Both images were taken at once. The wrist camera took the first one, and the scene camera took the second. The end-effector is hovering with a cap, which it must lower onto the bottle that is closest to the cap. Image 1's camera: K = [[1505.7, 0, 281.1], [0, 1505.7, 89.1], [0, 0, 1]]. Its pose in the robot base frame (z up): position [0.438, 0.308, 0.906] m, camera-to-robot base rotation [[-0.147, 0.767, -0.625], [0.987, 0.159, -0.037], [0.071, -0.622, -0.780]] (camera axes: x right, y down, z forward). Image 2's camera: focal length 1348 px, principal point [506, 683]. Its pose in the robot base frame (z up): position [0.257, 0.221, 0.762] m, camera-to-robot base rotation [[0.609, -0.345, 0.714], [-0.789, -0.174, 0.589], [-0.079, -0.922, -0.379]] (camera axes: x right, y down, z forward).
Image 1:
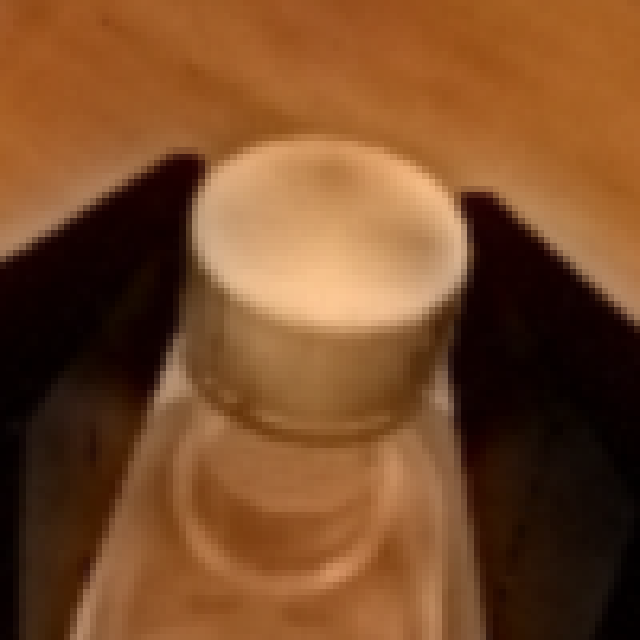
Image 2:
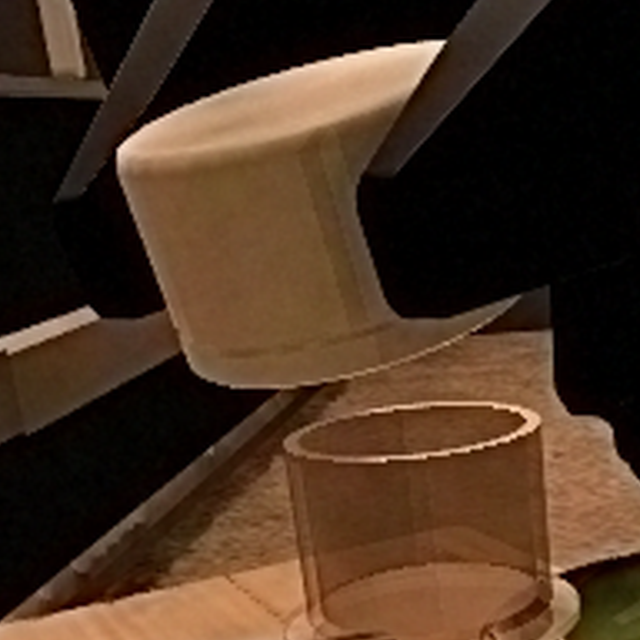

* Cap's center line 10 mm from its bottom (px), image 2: [329, 202]
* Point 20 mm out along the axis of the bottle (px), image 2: [388, 208]

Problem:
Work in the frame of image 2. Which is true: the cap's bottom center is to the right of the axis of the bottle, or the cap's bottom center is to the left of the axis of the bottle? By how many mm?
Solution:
3 mm left

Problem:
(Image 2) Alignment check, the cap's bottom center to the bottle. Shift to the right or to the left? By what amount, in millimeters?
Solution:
3 mm right

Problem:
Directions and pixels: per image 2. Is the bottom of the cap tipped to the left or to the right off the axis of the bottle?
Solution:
Right
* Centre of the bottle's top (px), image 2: [412, 428]

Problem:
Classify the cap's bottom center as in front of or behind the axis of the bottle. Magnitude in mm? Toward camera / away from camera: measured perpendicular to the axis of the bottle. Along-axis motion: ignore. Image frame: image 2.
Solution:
3 mm in front
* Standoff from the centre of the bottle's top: 11 mm
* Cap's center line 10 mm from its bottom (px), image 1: [320, 281]
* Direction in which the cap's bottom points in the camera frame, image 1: [-0.10, 0.79, 0.60]
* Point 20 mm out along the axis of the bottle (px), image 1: [308, 338]

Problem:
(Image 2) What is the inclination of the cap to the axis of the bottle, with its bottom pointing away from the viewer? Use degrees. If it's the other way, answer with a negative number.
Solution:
11
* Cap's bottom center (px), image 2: [361, 313]
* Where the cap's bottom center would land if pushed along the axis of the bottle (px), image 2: [376, 438]
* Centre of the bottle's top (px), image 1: [294, 418]
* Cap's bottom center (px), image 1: [311, 341]
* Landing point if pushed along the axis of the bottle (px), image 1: [303, 386]
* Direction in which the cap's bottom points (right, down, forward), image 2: [0.23, 0.81, 0.54]

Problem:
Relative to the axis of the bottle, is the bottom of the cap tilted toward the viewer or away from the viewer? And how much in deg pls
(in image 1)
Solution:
14° toward

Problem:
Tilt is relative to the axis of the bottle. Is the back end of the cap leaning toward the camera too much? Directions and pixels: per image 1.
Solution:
No

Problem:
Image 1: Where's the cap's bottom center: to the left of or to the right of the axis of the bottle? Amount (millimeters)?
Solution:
0 mm
